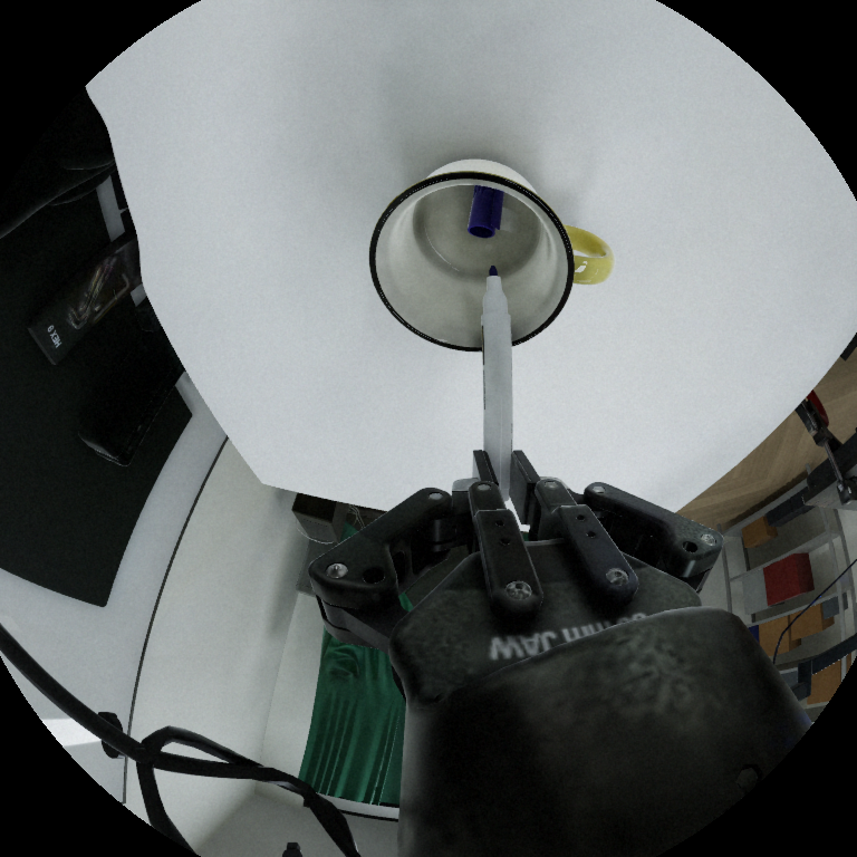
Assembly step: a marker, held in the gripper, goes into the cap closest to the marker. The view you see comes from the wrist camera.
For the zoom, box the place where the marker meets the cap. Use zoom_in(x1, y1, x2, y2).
zoom_in(420, 210, 560, 350)
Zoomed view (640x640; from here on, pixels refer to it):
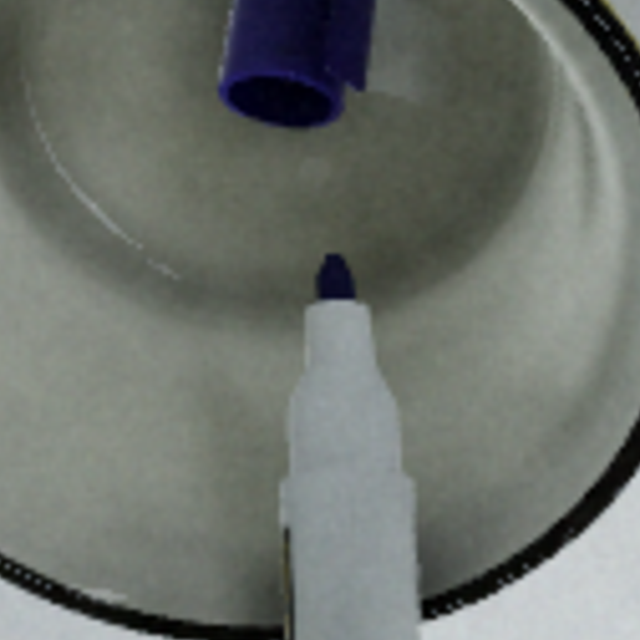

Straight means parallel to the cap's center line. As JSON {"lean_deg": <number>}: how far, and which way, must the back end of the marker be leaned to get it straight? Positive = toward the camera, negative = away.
{"lean_deg": -3}

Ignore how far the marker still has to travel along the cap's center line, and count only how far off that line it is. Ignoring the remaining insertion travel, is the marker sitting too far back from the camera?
No.

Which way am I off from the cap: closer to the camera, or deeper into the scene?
Closer to the camera.

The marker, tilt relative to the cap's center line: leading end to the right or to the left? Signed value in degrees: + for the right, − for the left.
-11

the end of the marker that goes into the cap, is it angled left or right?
left

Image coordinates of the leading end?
(333, 253)

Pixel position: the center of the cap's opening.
(280, 101)

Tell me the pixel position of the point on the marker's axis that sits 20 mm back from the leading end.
(342, 412)

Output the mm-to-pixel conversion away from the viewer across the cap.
3.6

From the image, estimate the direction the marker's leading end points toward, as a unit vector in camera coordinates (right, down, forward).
[-0.01, -1.00, -0.06]

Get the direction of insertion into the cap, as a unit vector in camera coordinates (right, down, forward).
[0.17, -0.98, -0.12]

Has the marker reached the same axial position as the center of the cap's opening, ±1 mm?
no

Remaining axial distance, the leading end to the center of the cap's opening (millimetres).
22 mm

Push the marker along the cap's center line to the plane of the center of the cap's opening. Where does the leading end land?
(356, 94)
